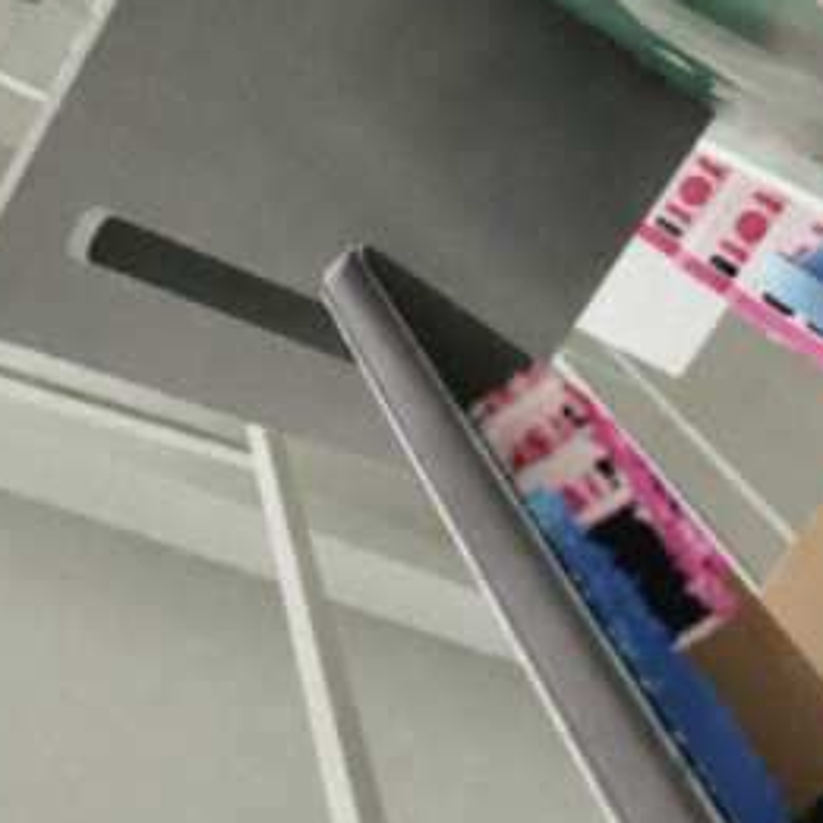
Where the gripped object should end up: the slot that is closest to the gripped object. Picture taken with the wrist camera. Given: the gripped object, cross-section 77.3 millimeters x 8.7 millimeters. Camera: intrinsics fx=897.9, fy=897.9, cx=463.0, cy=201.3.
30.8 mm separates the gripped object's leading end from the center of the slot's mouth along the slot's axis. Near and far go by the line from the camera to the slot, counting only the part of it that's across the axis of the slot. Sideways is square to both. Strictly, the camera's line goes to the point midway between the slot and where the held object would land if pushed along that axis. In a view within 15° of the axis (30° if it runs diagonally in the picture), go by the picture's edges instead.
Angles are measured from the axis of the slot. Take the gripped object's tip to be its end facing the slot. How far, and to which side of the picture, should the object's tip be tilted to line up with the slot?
2° to the right
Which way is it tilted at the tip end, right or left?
left
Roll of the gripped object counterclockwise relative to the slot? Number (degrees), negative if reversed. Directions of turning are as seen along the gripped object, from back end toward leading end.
-11
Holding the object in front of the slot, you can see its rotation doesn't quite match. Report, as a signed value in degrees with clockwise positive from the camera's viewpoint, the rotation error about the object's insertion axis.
+11 degrees
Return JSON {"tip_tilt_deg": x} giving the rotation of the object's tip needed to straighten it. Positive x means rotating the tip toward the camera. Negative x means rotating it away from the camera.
{"tip_tilt_deg": -12}
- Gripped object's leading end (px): [472, 342]
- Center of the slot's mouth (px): [288, 313]
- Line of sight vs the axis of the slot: 30 deg
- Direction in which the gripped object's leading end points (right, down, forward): [-0.43, -0.50, 0.75]
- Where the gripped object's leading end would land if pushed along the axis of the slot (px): [420, 267]
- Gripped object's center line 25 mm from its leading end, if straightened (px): [530, 425]
